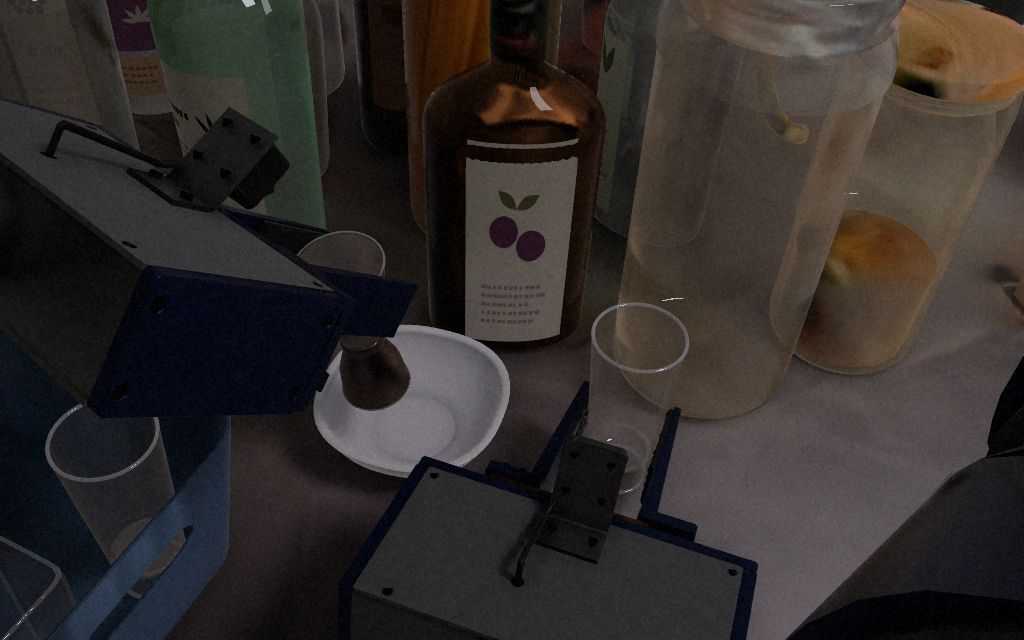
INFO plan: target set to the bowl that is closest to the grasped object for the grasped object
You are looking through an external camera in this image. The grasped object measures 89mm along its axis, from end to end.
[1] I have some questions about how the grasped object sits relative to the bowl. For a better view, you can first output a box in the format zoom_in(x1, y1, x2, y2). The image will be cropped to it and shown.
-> zoom_in(170, 170, 590, 590)
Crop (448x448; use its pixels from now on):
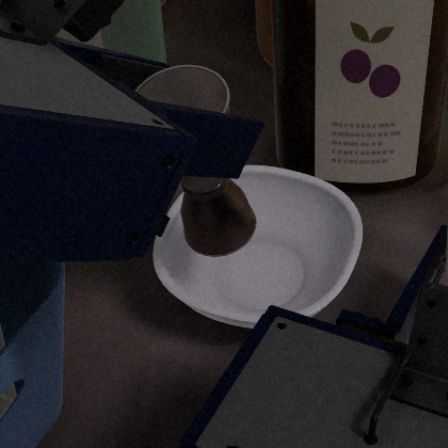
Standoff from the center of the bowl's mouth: 24.2 mm

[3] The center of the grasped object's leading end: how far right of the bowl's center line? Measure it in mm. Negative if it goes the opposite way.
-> -18.5

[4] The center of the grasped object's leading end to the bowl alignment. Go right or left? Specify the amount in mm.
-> 18.5 mm right

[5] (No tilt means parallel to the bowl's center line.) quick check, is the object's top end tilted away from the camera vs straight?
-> no

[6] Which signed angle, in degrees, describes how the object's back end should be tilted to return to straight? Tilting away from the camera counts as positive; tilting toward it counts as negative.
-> +6°
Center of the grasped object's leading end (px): (220, 226)

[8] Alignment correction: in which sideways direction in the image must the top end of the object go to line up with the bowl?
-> Right

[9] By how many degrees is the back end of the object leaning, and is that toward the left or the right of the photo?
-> 8°, toward the left.

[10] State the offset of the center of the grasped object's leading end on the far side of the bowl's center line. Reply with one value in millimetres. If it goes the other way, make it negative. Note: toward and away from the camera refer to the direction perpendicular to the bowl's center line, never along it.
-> -12.3
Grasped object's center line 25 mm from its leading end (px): (209, 195)
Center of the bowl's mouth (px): (259, 237)
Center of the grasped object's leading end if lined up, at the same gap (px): (257, 204)
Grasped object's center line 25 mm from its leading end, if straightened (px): (217, 190)
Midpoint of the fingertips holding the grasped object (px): (205, 121)
